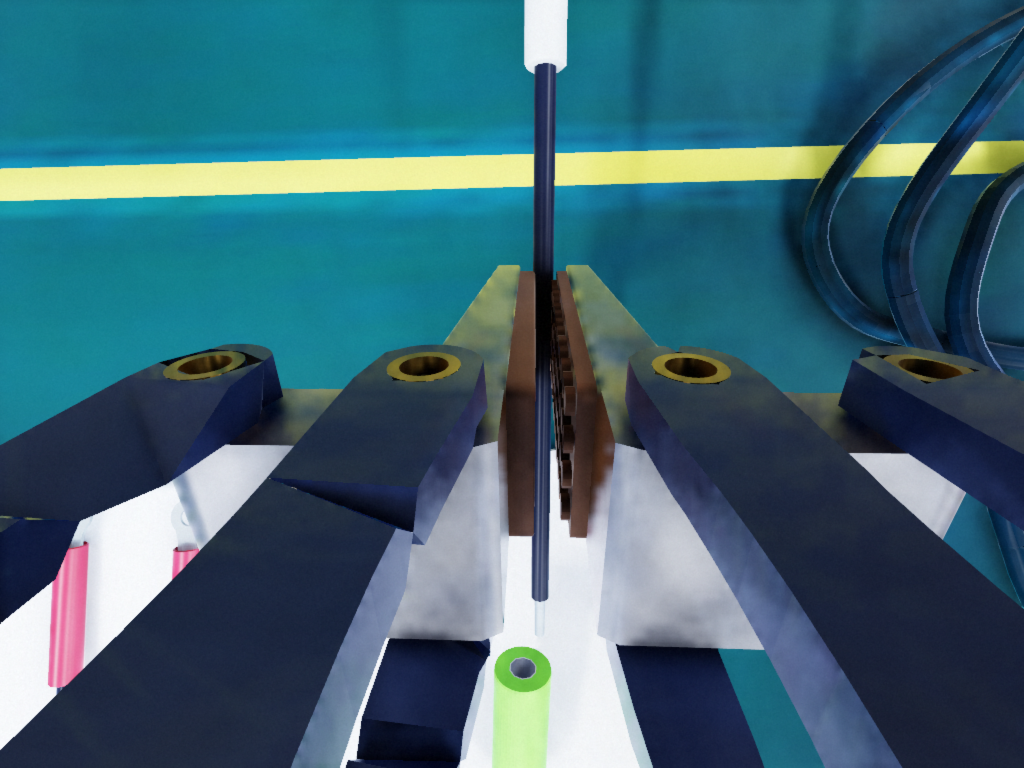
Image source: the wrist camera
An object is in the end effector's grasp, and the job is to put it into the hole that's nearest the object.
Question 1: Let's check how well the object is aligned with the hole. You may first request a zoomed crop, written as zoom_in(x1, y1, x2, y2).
zoom_in(480, 520, 650, 690)
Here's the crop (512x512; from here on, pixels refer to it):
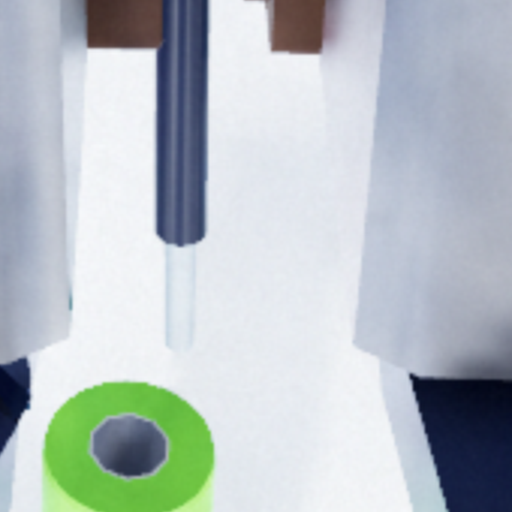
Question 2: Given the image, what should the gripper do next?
Move the object 3.5 mm to the left and 2.0 mm toward the viewer. Then guide it straight in.
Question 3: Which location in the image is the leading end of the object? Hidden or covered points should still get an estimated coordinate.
[179, 341]
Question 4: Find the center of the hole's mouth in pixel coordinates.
[129, 445]
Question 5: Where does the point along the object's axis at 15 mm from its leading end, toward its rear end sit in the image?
[181, 171]
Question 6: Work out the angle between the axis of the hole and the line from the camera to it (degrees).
46
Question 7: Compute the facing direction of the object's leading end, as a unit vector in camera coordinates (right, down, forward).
[0.00, 0.98, 0.22]
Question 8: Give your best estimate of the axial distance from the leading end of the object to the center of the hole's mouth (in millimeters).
8.2
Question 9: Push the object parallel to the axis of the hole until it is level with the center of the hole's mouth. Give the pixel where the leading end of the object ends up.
[175, 429]
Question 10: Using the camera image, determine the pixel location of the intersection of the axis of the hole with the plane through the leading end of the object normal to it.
[132, 357]
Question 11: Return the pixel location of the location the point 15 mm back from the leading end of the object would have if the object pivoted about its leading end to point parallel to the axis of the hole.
[187, 173]
